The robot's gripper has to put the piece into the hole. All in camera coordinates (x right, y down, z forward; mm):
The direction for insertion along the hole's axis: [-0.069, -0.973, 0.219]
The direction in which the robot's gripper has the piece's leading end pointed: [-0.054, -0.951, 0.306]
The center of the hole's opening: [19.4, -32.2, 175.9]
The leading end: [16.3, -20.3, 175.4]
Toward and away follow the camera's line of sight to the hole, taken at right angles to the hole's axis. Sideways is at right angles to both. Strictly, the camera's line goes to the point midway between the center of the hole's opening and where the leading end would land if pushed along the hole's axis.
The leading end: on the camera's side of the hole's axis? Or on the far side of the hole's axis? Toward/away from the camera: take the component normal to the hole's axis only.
far side

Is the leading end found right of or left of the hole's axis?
left

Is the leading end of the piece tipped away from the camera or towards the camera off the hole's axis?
away
